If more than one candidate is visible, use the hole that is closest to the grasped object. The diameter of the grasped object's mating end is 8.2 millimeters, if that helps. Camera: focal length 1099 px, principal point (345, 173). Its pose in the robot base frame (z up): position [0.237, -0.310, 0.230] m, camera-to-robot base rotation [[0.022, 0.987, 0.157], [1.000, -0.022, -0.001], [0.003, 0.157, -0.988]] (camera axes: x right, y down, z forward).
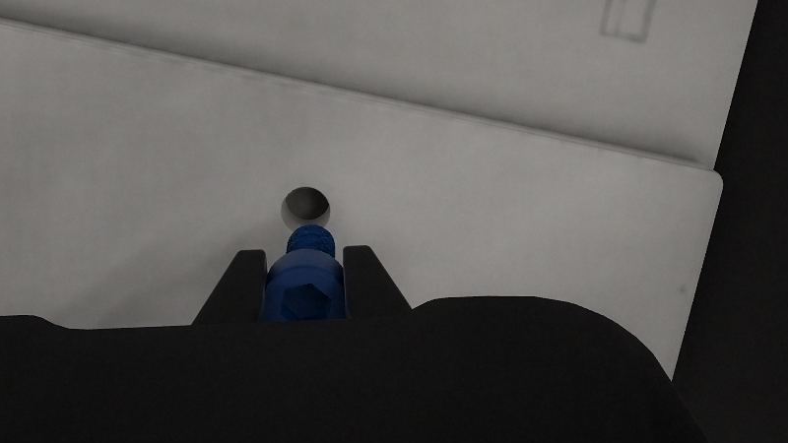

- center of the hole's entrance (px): (305, 211)
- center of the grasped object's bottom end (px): (311, 246)
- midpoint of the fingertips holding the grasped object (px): (297, 273)
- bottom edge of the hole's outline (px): (305, 234)
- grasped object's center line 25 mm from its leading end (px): (305, 297)
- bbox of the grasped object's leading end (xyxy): [287, 223, 335, 268]
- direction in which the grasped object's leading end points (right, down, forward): [0.00, -0.24, 0.97]
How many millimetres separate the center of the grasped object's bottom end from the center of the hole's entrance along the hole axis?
Unclear when looking along the axis: roughly 0 to 22 mm. A look from the side would settle it.
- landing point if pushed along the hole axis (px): (314, 224)
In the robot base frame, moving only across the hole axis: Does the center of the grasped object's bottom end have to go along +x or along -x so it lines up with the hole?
-x
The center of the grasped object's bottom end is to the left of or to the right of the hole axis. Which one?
right
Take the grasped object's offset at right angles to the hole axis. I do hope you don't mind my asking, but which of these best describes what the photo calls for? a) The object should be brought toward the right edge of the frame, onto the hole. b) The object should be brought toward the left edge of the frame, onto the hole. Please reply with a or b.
b
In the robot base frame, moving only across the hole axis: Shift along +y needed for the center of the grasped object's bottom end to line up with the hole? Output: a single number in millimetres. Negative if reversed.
-1.5
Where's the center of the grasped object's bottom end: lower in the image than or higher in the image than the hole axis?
lower
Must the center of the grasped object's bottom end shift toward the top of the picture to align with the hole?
yes
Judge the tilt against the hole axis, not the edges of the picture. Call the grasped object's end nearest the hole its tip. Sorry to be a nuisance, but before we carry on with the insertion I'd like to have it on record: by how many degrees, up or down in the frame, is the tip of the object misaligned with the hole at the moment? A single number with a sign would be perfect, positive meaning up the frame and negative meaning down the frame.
+5°
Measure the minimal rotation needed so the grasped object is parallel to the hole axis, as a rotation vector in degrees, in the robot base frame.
[-1, -5, 0]
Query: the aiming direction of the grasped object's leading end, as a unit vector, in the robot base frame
[-0.09, 0.01, -1.00]
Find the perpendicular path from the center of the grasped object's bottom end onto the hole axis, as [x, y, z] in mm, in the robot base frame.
[-2.6, -1.5, 0.0]
